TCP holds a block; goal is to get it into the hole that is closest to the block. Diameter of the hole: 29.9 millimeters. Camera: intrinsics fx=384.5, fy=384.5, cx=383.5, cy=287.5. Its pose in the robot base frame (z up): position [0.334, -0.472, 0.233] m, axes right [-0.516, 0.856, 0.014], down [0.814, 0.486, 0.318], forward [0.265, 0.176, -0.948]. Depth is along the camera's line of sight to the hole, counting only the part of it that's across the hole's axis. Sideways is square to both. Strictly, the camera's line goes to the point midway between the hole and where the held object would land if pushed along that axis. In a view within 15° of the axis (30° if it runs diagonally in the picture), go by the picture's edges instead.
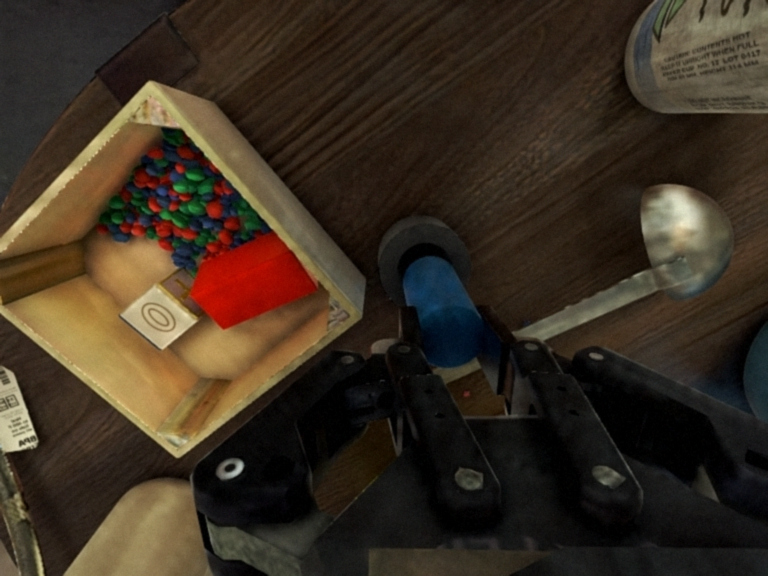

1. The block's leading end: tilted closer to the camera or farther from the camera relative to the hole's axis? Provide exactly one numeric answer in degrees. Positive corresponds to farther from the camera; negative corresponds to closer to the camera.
-5
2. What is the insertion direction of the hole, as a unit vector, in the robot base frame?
[0.00, 0.00, -1.00]
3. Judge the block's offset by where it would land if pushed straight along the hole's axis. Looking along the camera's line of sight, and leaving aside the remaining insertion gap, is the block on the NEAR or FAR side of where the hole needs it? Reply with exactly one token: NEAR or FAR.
FAR
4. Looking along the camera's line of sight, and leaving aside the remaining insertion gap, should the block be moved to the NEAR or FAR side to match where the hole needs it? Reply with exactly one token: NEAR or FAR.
NEAR
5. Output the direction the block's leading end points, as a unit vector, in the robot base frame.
[-0.07, -0.06, -1.00]
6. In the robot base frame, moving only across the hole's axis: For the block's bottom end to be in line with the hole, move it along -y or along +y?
-y
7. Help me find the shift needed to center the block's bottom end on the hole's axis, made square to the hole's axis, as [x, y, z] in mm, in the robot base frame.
[-3.5, -5.1, 0.0]
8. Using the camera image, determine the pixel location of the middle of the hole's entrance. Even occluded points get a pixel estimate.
(424, 270)
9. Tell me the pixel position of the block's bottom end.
(429, 281)
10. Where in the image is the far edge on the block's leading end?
(438, 303)
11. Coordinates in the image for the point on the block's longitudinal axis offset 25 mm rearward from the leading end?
(436, 301)
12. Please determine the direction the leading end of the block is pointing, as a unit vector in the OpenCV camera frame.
[-0.03, -0.40, 0.92]
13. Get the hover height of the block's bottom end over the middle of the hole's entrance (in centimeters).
0.16
